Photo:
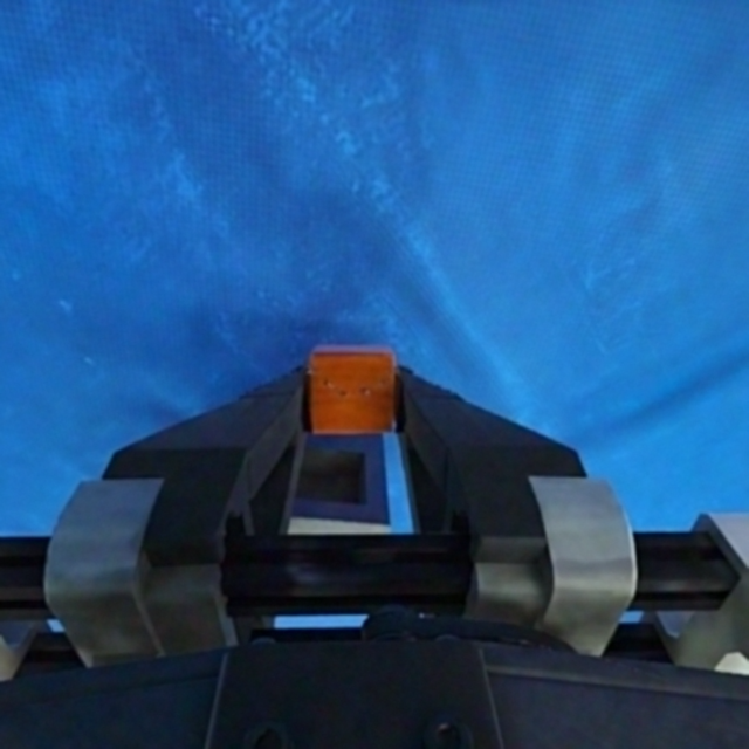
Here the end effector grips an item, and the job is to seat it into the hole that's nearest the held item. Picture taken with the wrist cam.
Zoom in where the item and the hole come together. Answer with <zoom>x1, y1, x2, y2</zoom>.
<zoom>180, 320, 470, 610</zoom>
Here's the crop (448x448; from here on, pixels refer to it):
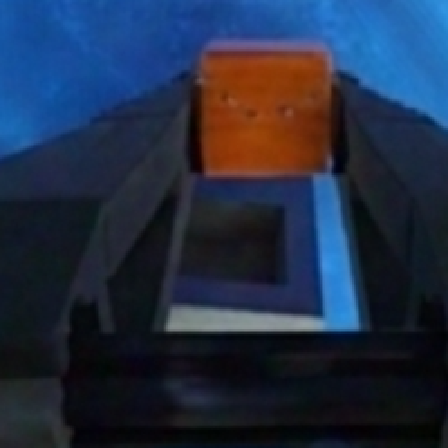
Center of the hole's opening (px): (232, 238)
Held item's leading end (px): (265, 160)
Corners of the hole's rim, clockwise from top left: (181, 195), (285, 206), (288, 286), (171, 275)
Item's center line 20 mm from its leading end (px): (265, 67)
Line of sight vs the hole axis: 44°
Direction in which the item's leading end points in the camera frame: [-0.01, 0.99, 0.15]
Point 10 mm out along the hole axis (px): (238, 208)
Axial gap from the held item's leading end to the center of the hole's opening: 31.7 mm
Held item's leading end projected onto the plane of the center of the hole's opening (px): (244, 262)
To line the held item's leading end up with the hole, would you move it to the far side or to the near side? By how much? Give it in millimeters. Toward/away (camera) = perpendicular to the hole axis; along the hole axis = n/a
Far side, 7.0 mm
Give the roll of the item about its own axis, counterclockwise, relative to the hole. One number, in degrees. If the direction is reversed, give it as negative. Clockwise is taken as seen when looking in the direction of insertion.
-3
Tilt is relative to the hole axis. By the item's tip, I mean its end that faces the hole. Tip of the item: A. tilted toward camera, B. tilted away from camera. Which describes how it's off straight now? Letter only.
A
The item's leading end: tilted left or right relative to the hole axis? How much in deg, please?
Right, 11°
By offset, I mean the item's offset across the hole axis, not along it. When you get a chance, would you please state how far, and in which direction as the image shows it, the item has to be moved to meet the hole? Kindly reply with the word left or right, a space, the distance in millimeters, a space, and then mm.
left 3.9 mm
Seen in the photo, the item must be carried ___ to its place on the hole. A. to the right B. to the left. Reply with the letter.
B
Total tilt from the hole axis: 27°
